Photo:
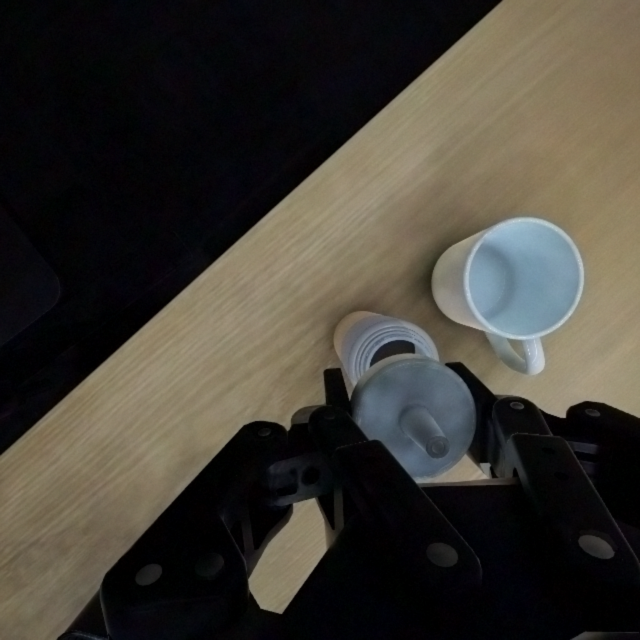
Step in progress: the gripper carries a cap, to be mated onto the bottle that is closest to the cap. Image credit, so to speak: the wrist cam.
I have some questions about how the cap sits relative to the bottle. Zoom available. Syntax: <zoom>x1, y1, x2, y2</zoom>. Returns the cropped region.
<zoom>290, 290, 530, 530</zoom>
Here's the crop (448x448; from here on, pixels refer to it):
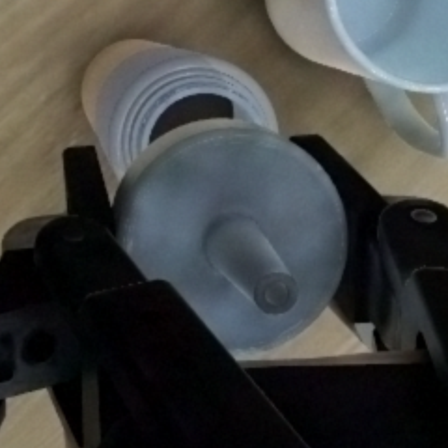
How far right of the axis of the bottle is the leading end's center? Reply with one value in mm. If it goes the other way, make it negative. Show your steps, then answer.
Leading end at (219, 227), bottle at (204, 149)
Gap along the axis ≈ 65.7 mm
Pushed straight on, it lands at (161, 159)
Its miss has a component of 43.6 px left
Scale that way ≈ 3.76 px/mm
Offset = 43.6 / 3.76 = 11.6 mm
Answer: -11.6
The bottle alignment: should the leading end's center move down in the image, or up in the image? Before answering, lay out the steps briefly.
Leading end at (219, 227), bottle at (204, 149)
Gap along the axis ≈ 65.7 mm
Pushed straight on, it lands at (161, 159)
Its miss has a component of 9.4 px down in the image
Scale that way ≈ 3.75 px/mm
Offset = 9.4 / 3.75 = 2.5 mm
Answer: up
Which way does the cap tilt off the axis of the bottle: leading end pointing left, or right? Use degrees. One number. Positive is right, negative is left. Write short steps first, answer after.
Leading end at (219, 227)
30 mm back along its center line: (269, 284)
If it were straight, that would be at (268, 283)
The difference has a component of 1.2 px right
At about 6.9 px/mm, that's 1.2 / 6.9 = 0.2 mm
Its tail end leans asin(0.2 / 30) = 0° that way
Answer: 0
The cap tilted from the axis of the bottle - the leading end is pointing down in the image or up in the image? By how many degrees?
0°
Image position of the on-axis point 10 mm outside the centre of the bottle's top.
(213, 156)
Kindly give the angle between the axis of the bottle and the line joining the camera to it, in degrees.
16
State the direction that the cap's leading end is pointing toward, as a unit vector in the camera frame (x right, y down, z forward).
[-0.03, -0.06, 1.00]
